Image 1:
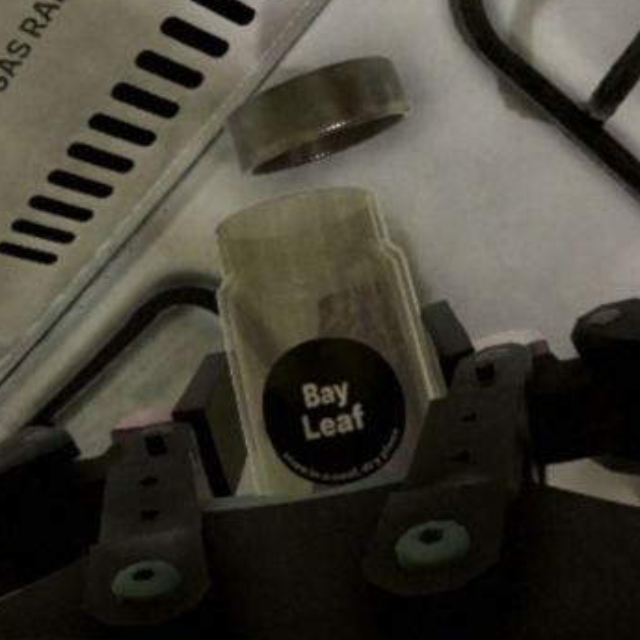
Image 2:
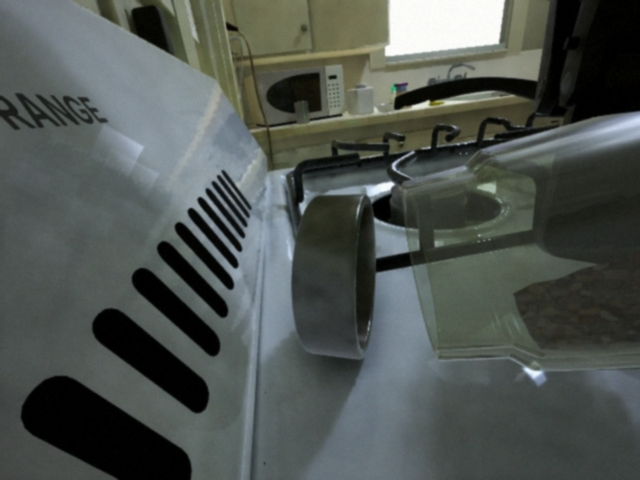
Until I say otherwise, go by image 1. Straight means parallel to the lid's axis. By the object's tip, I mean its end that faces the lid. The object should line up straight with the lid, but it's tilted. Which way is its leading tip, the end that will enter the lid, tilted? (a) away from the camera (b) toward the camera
a

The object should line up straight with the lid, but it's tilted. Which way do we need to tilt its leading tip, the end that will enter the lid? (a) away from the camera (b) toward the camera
b

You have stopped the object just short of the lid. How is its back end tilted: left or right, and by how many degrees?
Left, 6°

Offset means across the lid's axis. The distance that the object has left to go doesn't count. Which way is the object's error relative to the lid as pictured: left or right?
Left

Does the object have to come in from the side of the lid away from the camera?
No

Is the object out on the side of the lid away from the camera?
No
